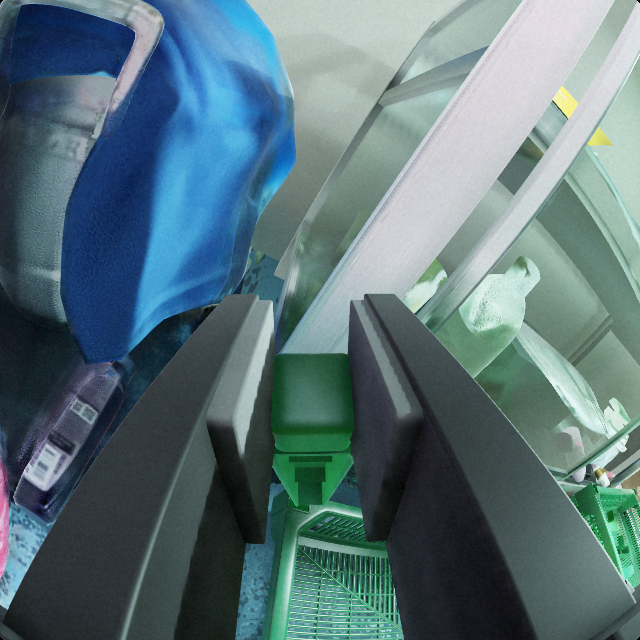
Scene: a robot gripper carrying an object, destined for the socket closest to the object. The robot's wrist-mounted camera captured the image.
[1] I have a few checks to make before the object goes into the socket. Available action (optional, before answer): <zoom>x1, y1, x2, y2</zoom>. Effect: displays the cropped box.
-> <zoom>270, 420, 400, 550</zoom>
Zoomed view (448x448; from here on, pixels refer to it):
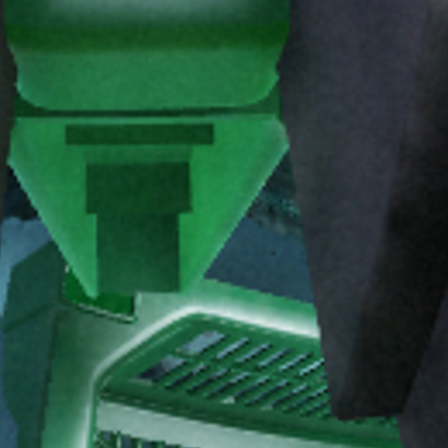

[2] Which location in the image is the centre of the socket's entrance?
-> (102, 274)

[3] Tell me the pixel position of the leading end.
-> (137, 258)

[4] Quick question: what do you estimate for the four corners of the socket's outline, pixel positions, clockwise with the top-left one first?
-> (73, 231), (139, 250), (132, 316), (63, 298)

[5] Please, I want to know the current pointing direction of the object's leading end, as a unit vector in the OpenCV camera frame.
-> [-0.03, 0.62, 0.78]

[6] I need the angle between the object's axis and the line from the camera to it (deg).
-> 6

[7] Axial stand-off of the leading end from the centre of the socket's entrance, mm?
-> 19 mm

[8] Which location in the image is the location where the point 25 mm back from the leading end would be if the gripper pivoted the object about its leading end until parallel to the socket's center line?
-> (193, 223)

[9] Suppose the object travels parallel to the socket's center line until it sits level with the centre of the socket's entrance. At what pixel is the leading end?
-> (101, 279)

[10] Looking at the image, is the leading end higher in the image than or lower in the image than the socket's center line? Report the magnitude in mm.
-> 1 mm lower

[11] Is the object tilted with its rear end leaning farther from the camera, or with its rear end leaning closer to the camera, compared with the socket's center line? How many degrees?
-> 30° closer

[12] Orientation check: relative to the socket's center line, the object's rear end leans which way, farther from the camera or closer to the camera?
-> closer

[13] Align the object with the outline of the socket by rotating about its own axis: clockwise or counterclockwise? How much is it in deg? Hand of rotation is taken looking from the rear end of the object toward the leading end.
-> 11° clockwise

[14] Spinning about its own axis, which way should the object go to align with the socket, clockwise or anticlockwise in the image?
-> It should go clockwise.
